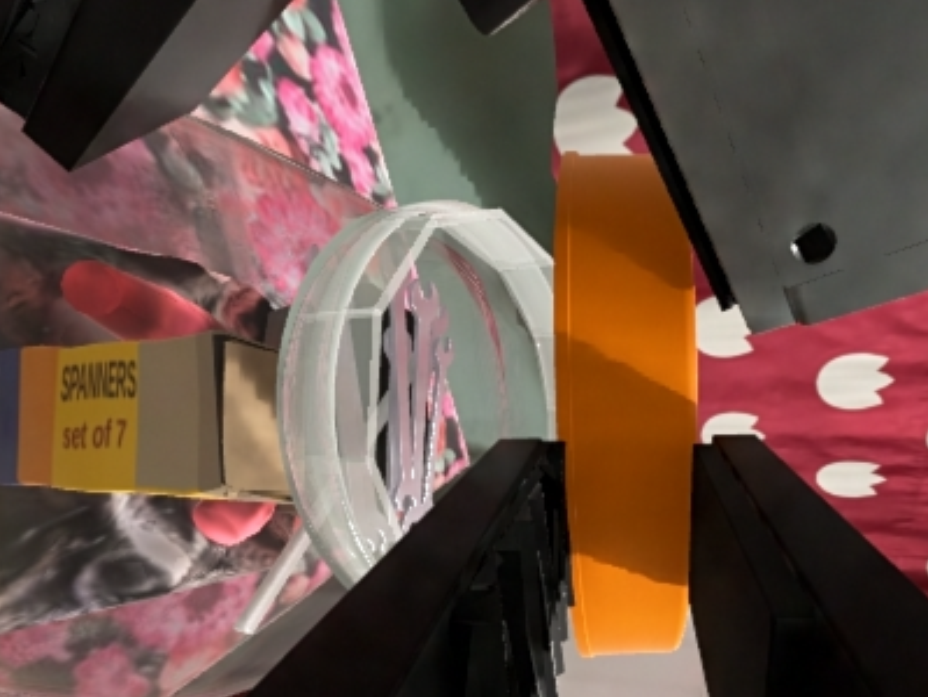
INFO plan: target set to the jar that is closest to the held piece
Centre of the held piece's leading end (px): [583, 421]
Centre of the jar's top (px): [519, 425]
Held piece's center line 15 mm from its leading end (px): [642, 420]
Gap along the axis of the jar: 20 mm
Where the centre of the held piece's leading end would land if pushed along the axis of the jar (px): [515, 421]
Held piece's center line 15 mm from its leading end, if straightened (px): [640, 421]

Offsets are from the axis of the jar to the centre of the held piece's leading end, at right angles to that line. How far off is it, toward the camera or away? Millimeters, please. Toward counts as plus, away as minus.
+2 mm

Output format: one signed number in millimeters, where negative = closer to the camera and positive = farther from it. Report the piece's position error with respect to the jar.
-2

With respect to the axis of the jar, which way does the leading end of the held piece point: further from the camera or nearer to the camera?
Nearer

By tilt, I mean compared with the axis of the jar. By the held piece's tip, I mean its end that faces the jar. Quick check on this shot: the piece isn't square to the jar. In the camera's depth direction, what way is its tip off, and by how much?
Toward the camera, 20°

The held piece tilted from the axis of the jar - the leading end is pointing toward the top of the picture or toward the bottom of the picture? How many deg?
1 deg down

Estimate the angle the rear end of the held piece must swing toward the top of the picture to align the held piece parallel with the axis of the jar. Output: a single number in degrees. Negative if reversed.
-1
